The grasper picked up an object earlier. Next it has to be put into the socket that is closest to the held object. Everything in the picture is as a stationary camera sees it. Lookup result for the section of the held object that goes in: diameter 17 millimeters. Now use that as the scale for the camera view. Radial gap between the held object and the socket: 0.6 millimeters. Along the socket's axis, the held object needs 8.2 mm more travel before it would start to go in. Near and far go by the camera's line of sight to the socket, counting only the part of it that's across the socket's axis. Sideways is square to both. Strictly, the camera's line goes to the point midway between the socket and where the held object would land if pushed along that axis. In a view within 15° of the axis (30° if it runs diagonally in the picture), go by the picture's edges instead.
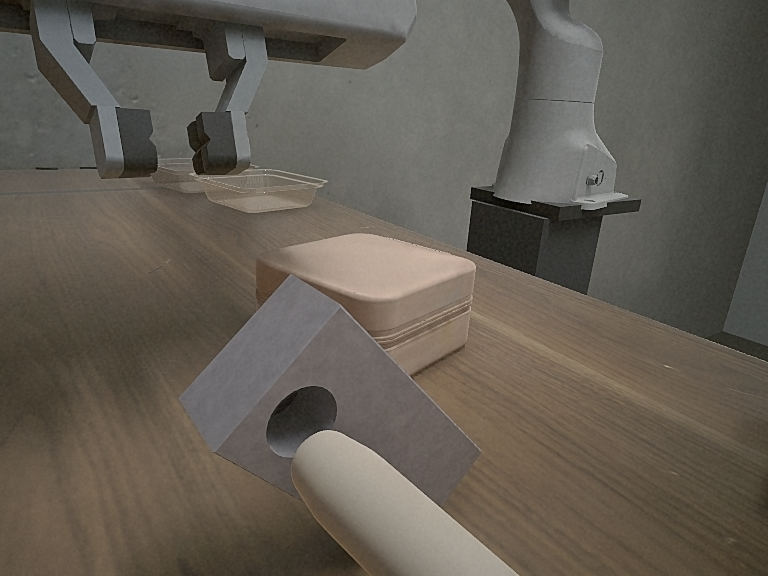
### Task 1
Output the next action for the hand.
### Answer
Swing the object's tail end 3° left and 5° away from the camera, pivoting on its leading end. Move the object 3 mm right and 2 mm toward the camera. Then push it straight in.
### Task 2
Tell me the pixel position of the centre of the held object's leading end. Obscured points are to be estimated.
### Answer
(315, 456)
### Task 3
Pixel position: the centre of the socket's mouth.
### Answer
(303, 422)
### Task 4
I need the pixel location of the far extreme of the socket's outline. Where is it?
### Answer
(321, 442)
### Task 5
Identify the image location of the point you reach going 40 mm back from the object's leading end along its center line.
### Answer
(437, 571)
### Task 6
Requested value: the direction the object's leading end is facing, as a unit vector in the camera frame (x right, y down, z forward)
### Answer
[-0.59, -0.20, 0.78]
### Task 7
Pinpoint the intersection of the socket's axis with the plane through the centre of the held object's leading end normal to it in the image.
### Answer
(320, 440)
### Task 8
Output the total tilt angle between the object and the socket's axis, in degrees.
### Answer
6°
